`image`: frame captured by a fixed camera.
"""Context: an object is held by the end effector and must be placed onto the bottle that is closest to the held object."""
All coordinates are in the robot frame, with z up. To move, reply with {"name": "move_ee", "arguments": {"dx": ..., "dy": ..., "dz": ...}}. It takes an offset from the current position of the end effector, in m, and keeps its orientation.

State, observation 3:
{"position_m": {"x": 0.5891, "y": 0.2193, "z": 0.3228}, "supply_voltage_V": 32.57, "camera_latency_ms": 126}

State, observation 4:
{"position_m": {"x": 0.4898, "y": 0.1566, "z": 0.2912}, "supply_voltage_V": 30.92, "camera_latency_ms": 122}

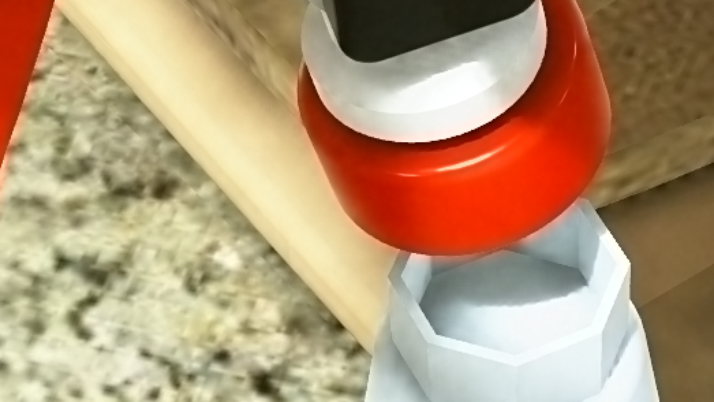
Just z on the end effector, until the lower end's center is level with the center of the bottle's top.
{"name": "move_ee", "arguments": {"dx": 0.0000, "dy": 0.0000, "dz": -0.0133}}
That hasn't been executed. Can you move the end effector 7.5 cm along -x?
{"name": "move_ee", "arguments": {"dx": -0.0750, "dy": 0.0000, "dz": 0.0000}}
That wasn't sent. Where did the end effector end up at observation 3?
{"x": 0.5891, "y": 0.2193, "z": 0.3228}
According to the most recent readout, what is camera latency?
122 ms
